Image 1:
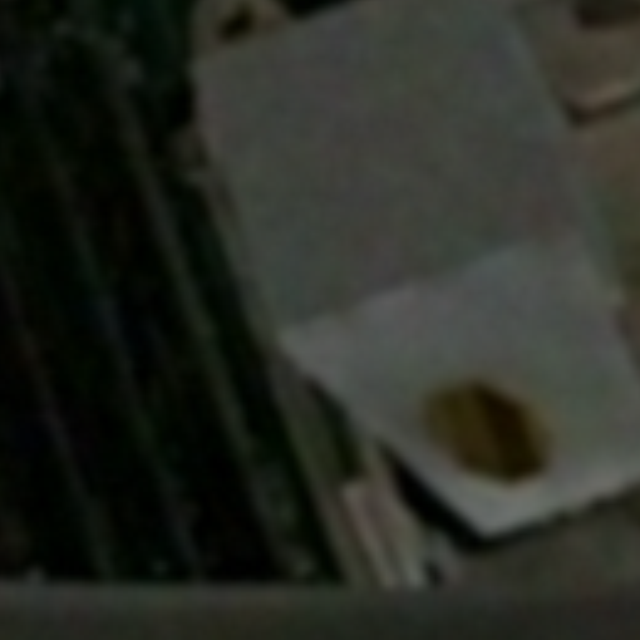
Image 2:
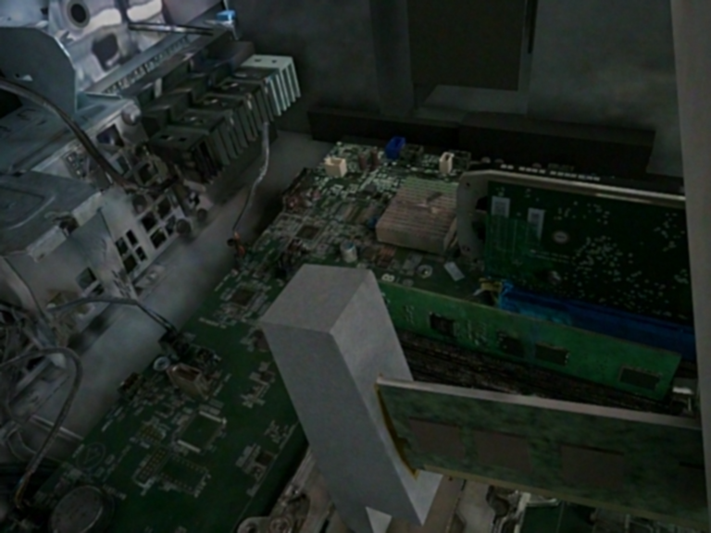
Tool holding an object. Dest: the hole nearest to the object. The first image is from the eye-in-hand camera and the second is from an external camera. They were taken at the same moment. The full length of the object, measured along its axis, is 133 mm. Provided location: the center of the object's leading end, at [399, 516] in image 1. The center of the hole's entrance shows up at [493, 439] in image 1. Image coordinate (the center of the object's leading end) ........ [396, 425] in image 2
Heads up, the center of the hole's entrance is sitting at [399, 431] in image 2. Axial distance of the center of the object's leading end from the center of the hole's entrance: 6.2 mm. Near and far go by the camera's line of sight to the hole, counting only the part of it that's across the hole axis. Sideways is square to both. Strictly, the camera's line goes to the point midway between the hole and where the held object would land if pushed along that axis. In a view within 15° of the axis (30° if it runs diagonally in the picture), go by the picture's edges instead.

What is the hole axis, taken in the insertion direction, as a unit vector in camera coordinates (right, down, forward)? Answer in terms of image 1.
[-0.33, -0.84, 0.43]
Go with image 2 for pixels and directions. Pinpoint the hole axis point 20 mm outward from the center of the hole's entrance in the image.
[478, 452]
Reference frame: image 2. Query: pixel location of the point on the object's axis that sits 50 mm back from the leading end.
[664, 473]
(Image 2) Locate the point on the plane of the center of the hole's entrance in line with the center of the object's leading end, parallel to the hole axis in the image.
[371, 419]
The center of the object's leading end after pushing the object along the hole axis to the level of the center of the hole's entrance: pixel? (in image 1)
[371, 435]
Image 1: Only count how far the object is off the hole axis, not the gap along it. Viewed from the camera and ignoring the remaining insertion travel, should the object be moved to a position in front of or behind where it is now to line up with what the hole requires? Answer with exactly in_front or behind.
behind
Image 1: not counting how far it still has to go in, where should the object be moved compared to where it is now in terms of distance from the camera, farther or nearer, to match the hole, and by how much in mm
farther, 14 mm
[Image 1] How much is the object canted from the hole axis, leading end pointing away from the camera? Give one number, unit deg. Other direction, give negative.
-1
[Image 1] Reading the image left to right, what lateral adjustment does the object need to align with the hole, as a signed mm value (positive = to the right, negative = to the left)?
+8 mm
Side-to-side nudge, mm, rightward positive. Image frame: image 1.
8 mm
